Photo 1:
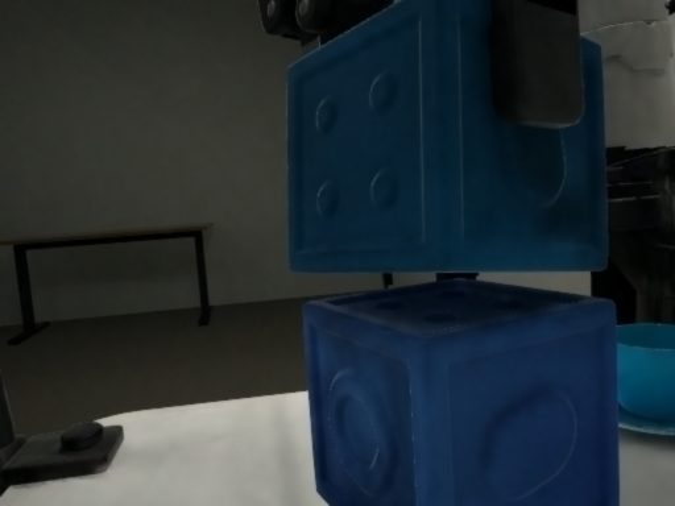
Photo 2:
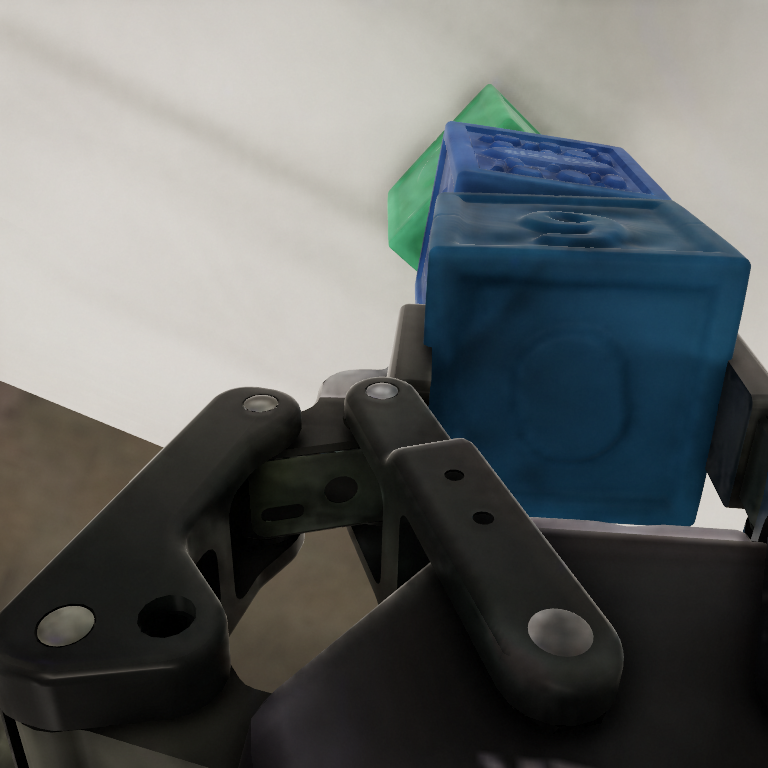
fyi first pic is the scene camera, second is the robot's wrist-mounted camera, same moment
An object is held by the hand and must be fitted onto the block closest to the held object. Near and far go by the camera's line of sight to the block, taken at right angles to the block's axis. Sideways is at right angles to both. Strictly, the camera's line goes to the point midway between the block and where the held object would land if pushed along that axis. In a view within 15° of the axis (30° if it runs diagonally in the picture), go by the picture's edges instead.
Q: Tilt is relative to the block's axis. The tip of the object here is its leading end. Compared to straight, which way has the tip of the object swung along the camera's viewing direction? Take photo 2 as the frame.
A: Away from the camera
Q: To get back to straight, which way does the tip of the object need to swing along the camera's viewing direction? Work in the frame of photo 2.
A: Toward the camera
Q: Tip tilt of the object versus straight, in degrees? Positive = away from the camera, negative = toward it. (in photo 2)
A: +8°
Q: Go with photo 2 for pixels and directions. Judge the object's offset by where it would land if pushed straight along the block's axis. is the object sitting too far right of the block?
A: no
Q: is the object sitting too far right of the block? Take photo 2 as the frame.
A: no
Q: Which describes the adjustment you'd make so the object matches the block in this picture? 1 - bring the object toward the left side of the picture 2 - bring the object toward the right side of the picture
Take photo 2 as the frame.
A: 2
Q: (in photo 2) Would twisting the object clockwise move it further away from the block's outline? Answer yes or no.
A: No
